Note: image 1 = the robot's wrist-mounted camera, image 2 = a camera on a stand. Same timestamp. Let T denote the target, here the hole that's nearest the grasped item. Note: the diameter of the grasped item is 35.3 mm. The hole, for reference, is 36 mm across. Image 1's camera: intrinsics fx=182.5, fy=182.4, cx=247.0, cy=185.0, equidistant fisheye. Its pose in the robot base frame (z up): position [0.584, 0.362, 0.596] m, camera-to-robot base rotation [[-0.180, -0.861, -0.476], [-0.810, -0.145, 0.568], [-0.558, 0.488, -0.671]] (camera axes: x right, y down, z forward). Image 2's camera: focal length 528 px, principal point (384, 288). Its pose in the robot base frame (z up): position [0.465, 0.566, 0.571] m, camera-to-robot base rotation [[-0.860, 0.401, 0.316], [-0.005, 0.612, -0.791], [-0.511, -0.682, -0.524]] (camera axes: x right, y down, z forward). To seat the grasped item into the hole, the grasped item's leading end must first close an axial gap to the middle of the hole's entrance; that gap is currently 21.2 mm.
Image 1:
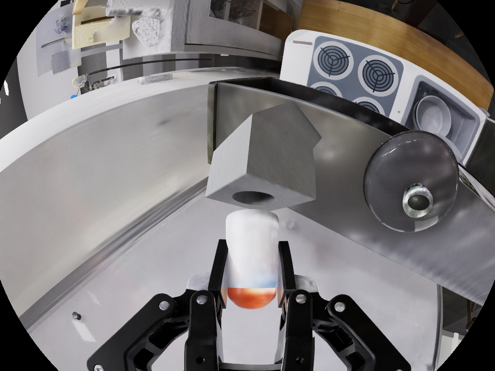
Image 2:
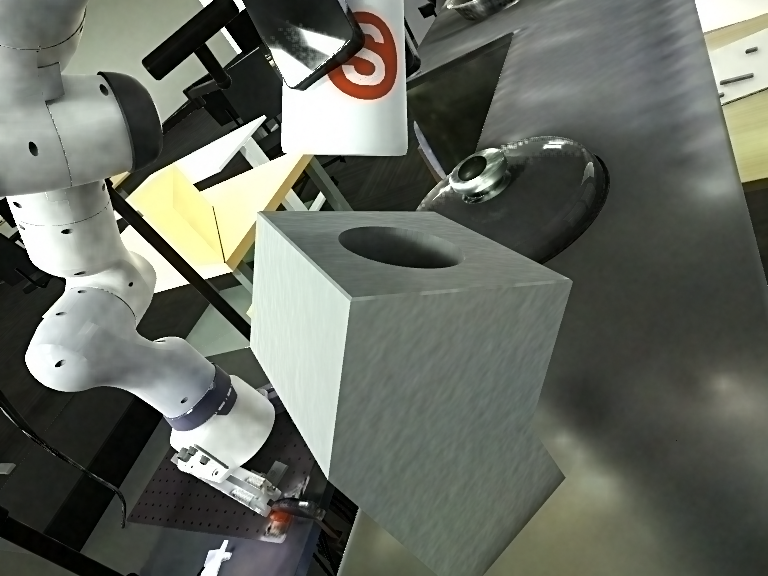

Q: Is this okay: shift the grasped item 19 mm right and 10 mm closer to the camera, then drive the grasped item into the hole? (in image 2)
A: Not yet. Swing the grasped item's rear end 7° right and 8° closer to the camera, pivoting on its leading end. Then make that move, and slide it straight in.
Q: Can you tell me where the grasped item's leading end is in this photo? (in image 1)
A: (252, 219)
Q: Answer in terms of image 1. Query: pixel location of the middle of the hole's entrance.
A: (253, 198)
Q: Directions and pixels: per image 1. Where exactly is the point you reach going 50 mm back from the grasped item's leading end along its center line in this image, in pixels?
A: (251, 295)
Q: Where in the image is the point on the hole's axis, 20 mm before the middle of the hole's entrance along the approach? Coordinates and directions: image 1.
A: (251, 223)
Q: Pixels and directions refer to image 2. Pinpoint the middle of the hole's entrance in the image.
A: (401, 245)
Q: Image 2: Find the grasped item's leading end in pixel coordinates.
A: (345, 154)
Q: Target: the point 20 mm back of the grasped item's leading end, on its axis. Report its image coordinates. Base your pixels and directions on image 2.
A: (345, 79)
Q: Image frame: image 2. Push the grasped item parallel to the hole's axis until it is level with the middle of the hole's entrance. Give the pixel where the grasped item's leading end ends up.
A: (337, 226)
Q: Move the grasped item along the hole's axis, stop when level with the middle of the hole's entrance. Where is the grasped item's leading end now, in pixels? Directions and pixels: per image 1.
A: (254, 189)
